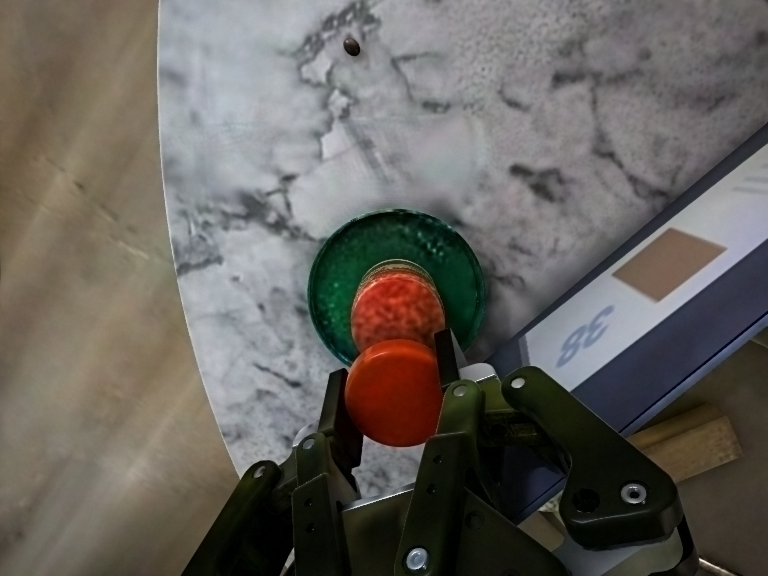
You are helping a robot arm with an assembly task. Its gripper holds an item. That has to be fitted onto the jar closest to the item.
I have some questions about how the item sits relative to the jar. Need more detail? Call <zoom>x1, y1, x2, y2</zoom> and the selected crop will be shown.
<zoom>260, 180, 570, 490</zoom>
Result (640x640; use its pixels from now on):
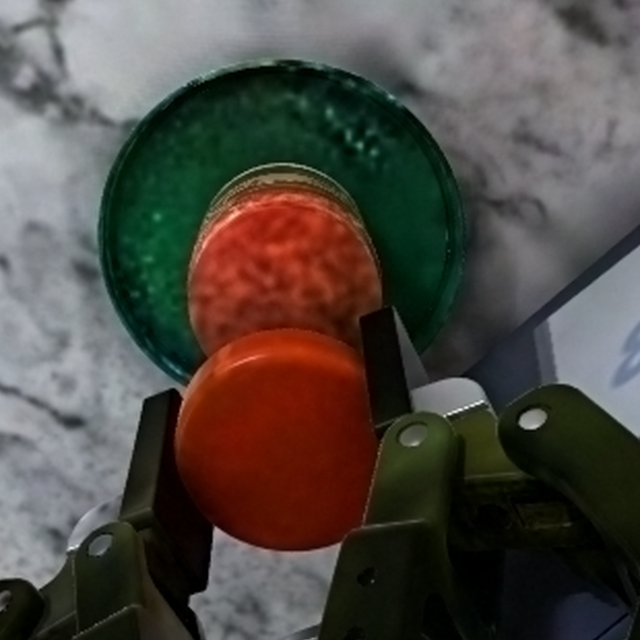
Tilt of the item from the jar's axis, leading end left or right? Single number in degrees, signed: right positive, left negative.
0.8
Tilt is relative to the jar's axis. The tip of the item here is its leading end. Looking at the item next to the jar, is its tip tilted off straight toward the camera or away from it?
Its tip is tilted off toward the camera.
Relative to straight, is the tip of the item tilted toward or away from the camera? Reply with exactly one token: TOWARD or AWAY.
TOWARD
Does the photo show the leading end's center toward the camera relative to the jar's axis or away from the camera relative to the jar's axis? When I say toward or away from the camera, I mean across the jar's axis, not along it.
away
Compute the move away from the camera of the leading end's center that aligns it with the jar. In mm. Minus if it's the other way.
-21.3
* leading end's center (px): [288, 429]
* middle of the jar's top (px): [285, 304]
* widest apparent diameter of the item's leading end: 220 px
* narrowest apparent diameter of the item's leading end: 194 px
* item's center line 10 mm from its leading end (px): [286, 457]
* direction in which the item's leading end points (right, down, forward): [0.07, -0.33, 0.94]
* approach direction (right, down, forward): [0.05, -0.22, 0.97]
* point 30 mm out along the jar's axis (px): [281, 356]
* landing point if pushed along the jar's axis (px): [290, 402]
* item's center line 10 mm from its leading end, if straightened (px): [287, 452]
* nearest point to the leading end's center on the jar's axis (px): [283, 325]
